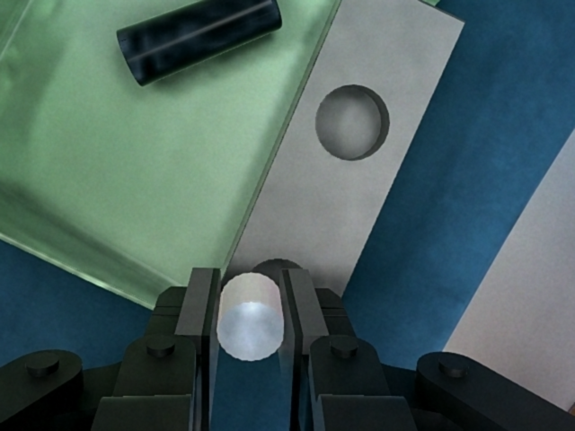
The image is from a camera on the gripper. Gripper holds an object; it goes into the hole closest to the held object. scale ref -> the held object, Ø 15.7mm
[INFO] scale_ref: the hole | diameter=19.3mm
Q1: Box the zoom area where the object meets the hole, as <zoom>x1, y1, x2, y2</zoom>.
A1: <zoom>110, 181, 360, 431</zoom>
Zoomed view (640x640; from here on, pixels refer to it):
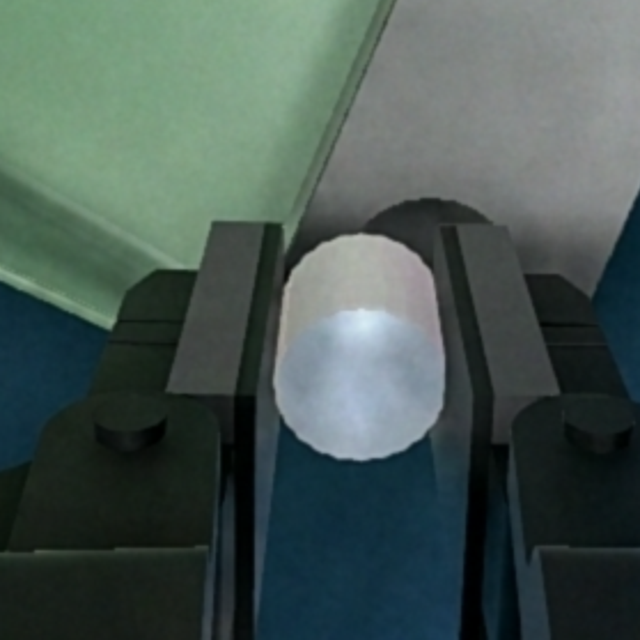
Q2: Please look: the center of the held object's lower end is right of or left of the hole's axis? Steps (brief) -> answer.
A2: Leading end at [361, 305], hole at [428, 289]
Gap along the axis ≈ 5.6 mm
Pushed straight in, it lands at [361, 289]
Its miss has a component of 67.5 px left
Scale that way ≈ 9.61 px/mm
Offset = 67.5 / 9.61 = 7.0 mm
=> left
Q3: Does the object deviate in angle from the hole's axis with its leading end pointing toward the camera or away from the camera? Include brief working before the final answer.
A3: If it were straight, the object would be seen about 17° from end-on
It's seen about 26° from end-on
Its tail end leans 26 - 17 = 9° away from the camera, so its leading end points toward the camera
=> toward
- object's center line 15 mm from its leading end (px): [361, 379]
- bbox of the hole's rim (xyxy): [335, 197, 521, 379]
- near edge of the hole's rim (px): [420, 198]
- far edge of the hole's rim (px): [437, 379]
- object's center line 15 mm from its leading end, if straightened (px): [362, 353]
